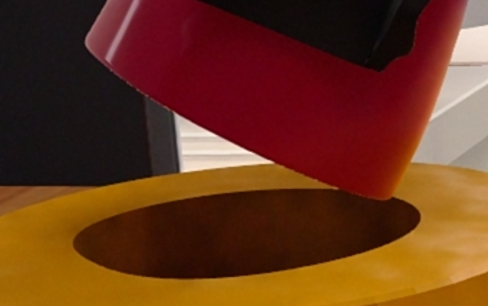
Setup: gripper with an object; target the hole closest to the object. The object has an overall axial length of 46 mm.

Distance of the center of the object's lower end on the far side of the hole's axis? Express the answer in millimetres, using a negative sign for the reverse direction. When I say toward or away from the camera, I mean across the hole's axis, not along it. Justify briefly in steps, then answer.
Bottom at [234, 119], hole at [242, 229]
Gap along the axis ≈ 13.7 mm
Pushed straight in, it lands at [245, 229]
Its miss has a component of 0.4 px further from the camera
Scale that way ≈ 1.95 px/mm
Offset = 0.4 / 1.95 = 0.2 mm
Final answer: 0.2
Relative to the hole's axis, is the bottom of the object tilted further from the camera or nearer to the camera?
nearer
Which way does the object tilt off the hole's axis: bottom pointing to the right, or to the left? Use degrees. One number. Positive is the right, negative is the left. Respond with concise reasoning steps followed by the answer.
Bottom at [234, 119]
10 mm back along its center line: [271, 46]
If it were straight, that would be at [226, 38]
The difference has a component of 43.9 px to the right
At about 8.32 px/mm, that's 43.9 / 8.32 = 5.3 mm
Its upper end leans asin(5.3 / 10) = 32° that way, so its bottom points to the left
Final answer: -32
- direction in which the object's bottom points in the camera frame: [-0.45, 0.89, 0.11]
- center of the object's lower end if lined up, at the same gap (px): [232, 120]
